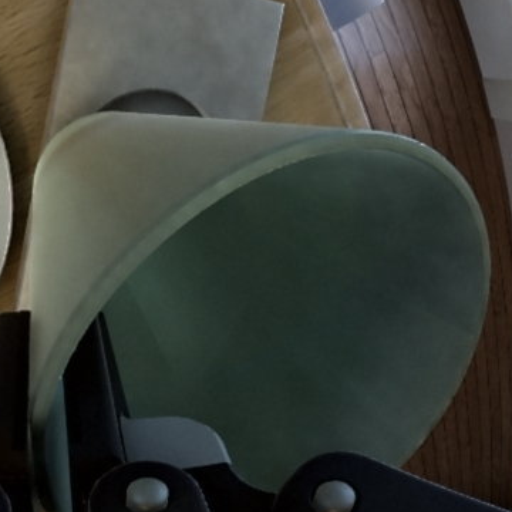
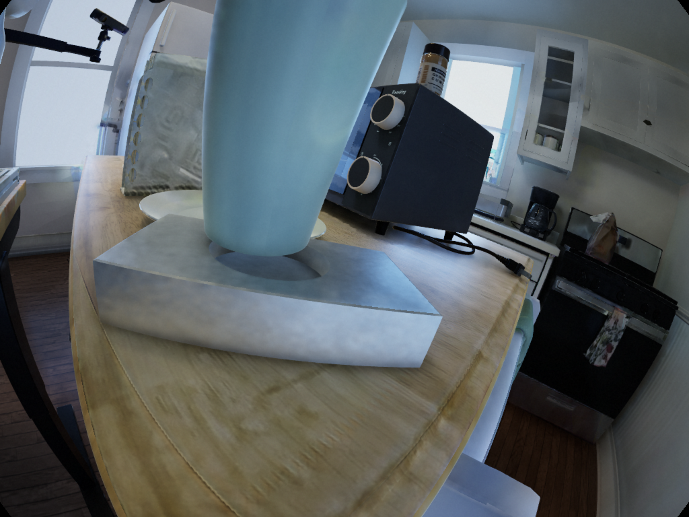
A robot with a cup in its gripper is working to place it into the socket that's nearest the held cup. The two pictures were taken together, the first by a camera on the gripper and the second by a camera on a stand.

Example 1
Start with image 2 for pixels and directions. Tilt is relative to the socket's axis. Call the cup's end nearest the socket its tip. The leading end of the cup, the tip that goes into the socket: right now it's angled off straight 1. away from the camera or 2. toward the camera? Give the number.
1

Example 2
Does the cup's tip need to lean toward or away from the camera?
It needs to lean toward the camera.

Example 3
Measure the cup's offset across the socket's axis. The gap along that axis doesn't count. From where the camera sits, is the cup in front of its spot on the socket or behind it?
behind

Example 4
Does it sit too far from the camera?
Yes.

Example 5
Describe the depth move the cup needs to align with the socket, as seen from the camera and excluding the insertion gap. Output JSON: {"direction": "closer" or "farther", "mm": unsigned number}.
{"direction": "closer", "mm": 15.5}

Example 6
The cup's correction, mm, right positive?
8.2 mm

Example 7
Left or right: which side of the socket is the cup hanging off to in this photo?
left

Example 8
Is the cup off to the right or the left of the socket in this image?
The left
